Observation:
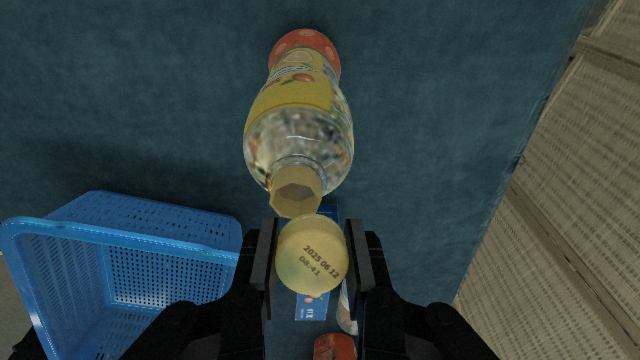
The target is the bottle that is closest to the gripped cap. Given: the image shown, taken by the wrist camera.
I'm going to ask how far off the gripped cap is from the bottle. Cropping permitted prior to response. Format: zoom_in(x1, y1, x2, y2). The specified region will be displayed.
zoom_in(260, 160, 410, 310)
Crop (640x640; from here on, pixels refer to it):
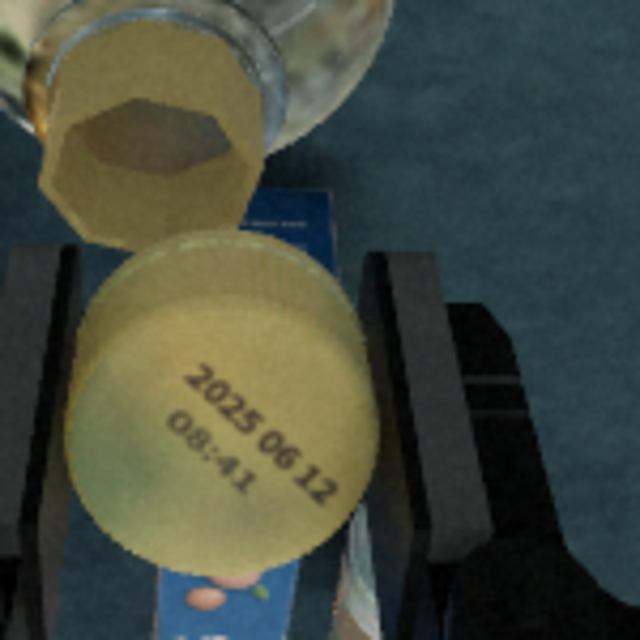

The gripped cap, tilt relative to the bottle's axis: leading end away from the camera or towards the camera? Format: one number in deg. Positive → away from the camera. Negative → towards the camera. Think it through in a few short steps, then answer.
If it were straight, the gripped cap would be seen about 49° from end-on
It's seen about 28° from end-on
Its tail end leans 49 - 28 = 21° towards the camera, so its leading end points away from the camera
Final answer: +21

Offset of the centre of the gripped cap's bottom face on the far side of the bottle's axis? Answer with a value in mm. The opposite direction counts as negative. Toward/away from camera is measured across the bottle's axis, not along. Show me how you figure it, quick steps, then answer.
Leading end at (220, 363), bottle at (150, 176)
Gap along the axis ≈ 19.1 mm
Pushed straight on, it lands at (221, 237)
Its miss has a component of 58.7 px away from the camera
Scale that way ≈ 6.48 px/mm
Offset = 58.7 / 6.48 = 9.1 mm
Final answer: +9.1

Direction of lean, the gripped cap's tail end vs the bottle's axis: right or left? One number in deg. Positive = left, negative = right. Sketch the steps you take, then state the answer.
Leading end at (220, 363)
10 mm back along its center line: (221, 411)
If it were straight, that would be at (219, 440)
The difference has a component of 0.3 px right
At about 10.08 px/mm, that's 0.3 / 10.08 = 0.0 mm
Its tail end leans asin(0.0 / 10) = 0° that way
Final answer: 0

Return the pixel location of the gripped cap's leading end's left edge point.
(73, 359)

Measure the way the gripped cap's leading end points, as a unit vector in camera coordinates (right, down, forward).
[-0.04, -0.28, 0.96]

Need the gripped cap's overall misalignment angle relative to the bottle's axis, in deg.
21
